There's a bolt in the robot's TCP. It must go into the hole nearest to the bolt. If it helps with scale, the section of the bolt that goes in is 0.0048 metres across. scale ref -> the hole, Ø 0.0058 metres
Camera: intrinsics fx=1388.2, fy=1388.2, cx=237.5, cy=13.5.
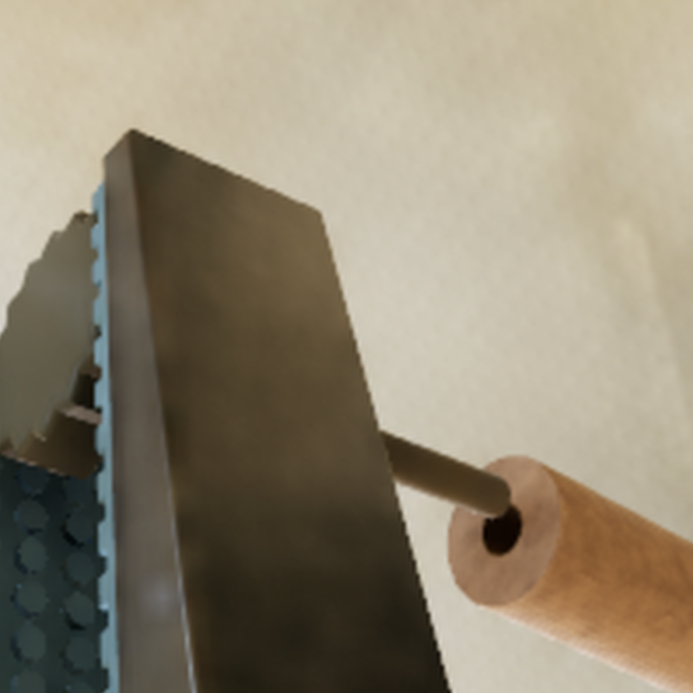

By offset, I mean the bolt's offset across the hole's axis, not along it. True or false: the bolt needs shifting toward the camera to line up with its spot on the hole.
False
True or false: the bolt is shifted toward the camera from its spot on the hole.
True
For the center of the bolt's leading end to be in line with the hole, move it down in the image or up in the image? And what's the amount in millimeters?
2.9 mm down
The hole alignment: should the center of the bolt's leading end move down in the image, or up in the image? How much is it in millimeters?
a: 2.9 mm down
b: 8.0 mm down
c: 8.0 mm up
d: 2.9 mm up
a
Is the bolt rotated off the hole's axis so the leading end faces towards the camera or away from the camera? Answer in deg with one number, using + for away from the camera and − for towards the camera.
-2
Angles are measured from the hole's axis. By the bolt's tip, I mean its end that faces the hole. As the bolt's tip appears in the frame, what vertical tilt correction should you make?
Tip tilted down
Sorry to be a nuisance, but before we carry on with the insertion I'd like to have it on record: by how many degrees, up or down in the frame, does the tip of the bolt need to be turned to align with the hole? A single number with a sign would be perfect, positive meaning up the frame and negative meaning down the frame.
-4°
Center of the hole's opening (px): (501, 529)
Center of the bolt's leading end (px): (497, 498)
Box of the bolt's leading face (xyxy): [483, 477, 512, 519]
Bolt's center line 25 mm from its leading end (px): (327, 433)
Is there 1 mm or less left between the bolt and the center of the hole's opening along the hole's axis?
No
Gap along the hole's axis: 4.2 mm
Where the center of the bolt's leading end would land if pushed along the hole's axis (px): (522, 510)
